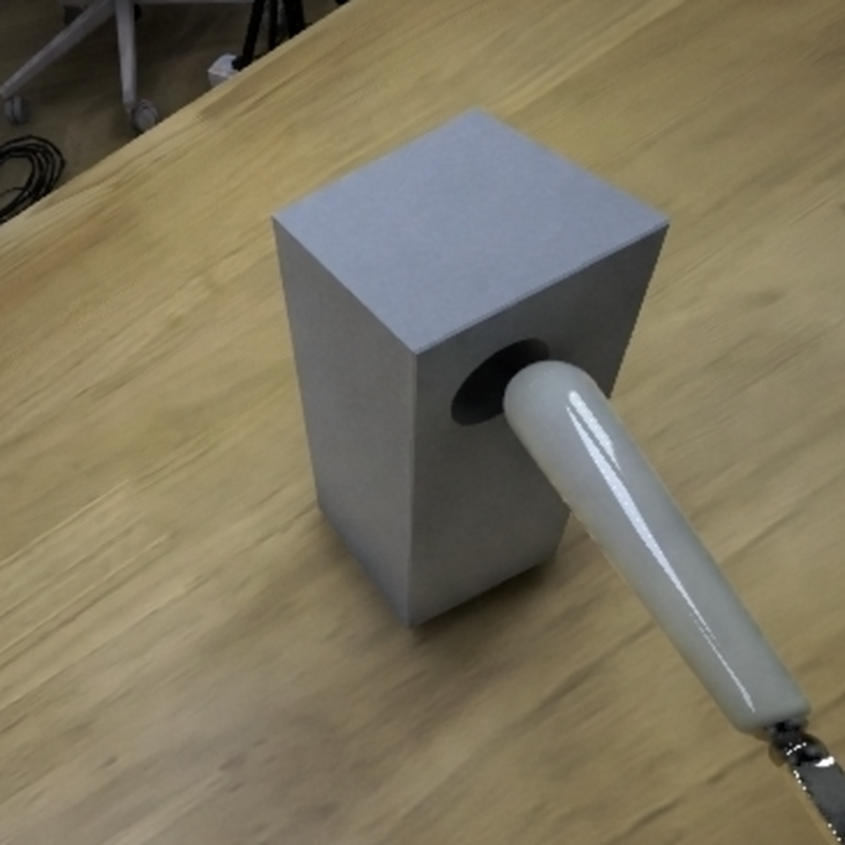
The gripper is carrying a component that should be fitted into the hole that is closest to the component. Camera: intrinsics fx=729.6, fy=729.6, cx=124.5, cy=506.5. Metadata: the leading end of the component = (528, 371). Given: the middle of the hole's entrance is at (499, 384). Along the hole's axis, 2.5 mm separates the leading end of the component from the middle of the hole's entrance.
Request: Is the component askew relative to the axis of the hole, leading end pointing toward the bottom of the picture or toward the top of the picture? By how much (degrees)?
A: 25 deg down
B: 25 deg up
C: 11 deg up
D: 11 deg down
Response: C

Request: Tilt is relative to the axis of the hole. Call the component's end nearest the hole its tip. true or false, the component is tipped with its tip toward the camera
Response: false

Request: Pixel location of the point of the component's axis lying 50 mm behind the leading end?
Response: (719, 641)

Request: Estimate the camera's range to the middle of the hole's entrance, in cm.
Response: 14.4 cm

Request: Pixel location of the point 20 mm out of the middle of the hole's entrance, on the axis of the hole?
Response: (584, 460)

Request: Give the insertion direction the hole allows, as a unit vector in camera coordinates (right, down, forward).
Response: [-0.35, -0.71, 0.62]

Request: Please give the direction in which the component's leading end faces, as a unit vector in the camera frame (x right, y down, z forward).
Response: [-0.18, -0.80, 0.57]

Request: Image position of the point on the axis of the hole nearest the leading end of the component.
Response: (509, 392)

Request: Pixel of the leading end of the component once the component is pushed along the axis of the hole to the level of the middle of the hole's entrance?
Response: (518, 363)
